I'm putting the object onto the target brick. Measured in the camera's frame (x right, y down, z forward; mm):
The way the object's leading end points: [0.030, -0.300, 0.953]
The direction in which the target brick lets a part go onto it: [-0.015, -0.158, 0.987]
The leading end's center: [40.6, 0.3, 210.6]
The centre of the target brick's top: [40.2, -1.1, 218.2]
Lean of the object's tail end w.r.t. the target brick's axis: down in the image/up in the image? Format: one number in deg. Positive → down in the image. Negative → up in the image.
+8
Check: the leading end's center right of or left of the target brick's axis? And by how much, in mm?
0 mm
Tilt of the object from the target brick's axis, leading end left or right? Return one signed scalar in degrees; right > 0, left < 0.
+3
